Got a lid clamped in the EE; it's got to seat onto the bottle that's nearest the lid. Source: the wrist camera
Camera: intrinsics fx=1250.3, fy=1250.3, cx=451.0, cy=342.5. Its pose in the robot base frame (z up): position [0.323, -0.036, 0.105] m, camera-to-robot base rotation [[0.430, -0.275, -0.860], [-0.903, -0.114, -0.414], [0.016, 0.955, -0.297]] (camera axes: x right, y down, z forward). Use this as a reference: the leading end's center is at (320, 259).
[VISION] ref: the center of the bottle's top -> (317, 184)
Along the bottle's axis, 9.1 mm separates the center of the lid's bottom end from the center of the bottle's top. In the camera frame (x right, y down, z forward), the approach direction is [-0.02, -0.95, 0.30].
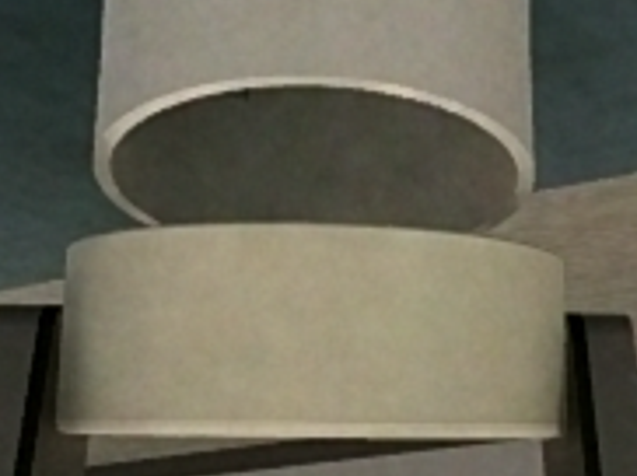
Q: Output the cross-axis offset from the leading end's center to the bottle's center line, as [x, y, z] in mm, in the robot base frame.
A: [-0.4, 0.3, 0.0]
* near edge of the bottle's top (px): (319, 74)
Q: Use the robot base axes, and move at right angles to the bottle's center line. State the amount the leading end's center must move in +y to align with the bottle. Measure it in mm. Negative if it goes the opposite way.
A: 0
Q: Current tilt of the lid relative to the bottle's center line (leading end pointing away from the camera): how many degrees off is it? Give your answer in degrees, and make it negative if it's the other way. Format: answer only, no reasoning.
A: -14
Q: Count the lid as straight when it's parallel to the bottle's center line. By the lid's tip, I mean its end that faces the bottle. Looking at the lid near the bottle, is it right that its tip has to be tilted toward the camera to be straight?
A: No
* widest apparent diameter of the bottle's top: 440 px
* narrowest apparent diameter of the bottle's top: 186 px
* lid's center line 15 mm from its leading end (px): (317, 396)
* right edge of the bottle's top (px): (533, 190)
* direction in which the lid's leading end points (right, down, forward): [0.01, -1.00, 0.06]
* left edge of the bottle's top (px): (93, 177)
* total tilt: 14°
